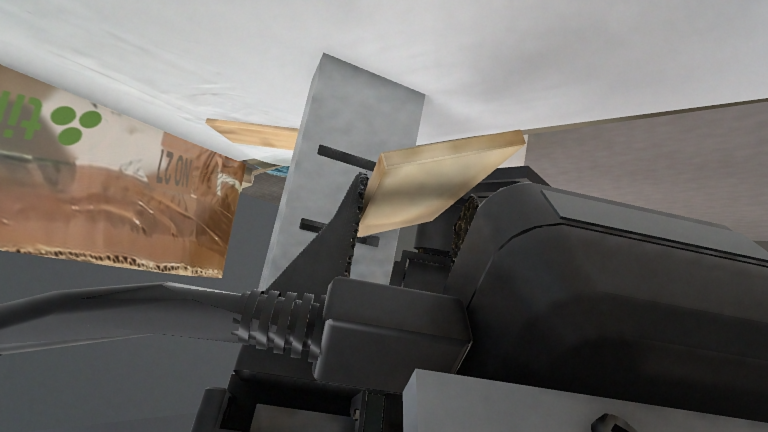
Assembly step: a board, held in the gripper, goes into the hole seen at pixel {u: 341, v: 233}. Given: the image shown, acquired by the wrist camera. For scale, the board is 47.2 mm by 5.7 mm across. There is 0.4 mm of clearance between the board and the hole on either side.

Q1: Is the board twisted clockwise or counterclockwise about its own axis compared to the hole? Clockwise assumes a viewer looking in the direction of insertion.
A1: Counterclockwise

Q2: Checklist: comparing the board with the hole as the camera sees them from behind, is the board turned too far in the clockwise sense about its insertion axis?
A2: No

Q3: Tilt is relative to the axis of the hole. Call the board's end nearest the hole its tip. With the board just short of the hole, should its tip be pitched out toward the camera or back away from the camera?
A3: Out toward the camera

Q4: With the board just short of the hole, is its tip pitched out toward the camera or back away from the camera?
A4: Back away from the camera

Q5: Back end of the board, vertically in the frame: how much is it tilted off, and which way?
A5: 11°, up

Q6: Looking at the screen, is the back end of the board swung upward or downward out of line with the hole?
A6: upward

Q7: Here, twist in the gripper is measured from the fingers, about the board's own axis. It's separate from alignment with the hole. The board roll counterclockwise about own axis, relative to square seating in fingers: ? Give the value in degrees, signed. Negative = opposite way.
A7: +24

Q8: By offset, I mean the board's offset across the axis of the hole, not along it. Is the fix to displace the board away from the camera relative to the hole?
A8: No

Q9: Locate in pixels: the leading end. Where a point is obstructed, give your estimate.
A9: [392, 224]

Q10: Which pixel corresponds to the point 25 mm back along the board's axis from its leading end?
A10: [402, 212]

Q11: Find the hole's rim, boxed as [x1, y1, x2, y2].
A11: [298, 217, 380, 247]

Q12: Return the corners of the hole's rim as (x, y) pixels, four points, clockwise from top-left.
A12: [301, 217], [380, 237], [378, 247], [298, 228]

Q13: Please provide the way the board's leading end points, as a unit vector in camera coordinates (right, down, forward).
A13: [-0.18, 0.26, 0.95]

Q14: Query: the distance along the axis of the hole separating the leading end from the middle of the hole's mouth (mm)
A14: 18.0

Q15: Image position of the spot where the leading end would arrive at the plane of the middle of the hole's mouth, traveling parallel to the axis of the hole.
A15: [380, 226]

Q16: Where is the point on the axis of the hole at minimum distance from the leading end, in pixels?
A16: [350, 231]

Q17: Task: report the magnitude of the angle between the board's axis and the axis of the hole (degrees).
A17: 15
